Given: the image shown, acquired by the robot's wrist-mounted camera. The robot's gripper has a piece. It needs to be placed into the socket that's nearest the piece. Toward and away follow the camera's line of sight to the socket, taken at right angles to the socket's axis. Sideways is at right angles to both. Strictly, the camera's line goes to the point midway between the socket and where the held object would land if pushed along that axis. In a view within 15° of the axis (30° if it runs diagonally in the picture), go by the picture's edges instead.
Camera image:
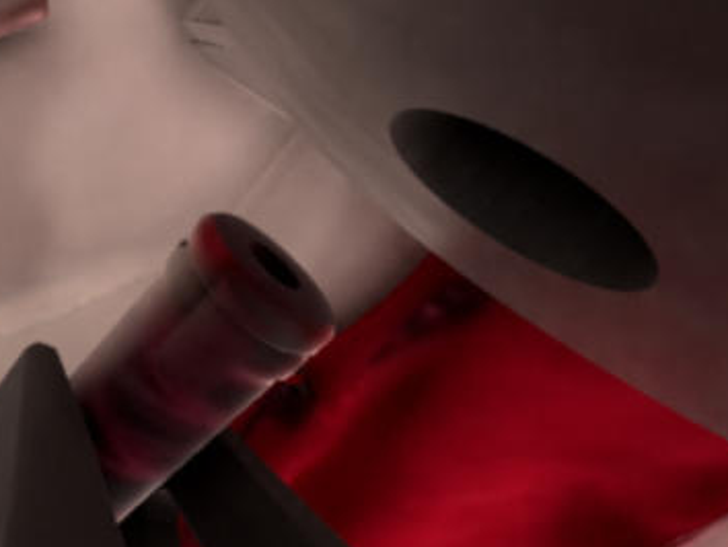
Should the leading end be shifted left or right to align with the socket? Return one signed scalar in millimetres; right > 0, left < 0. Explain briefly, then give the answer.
Leading end at (274, 264), socket at (498, 198)
Gap along the axis ≈ 16.3 mm
Pushed straight in, it lands at (388, 146)
Its miss has a component of 114.9 px left
Scale that way ≈ 11.99 px/mm
Offset = 114.9 / 11.99 = 9.6 mm
So: 9.6
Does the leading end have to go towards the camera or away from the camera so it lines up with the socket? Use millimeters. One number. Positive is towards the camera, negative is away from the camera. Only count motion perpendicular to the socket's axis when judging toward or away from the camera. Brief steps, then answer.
Leading end at (274, 264), socket at (498, 198)
Gap along the axis ≈ 16.3 mm
Pushed straight in, it lands at (388, 146)
Its miss has a component of 23.2 px away from the camera
Scale that way ≈ 3.75 px/mm
Offset = 23.2 / 3.75 = 6.2 mm
So: 6.2
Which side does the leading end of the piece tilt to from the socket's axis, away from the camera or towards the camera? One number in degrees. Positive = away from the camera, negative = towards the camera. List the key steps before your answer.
If it were straight, the piece would be seen about 92° from end-on
It's seen about 106° from end-on
Its back end leans 106 - 92 = 14° away from the camera, so its leading end points towards the camera
So: -14
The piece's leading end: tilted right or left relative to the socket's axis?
Right
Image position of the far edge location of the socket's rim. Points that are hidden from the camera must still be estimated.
(461, 216)
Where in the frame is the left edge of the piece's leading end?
(215, 206)
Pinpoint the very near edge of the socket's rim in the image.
(562, 166)
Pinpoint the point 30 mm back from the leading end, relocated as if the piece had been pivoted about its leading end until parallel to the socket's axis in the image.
(83, 461)
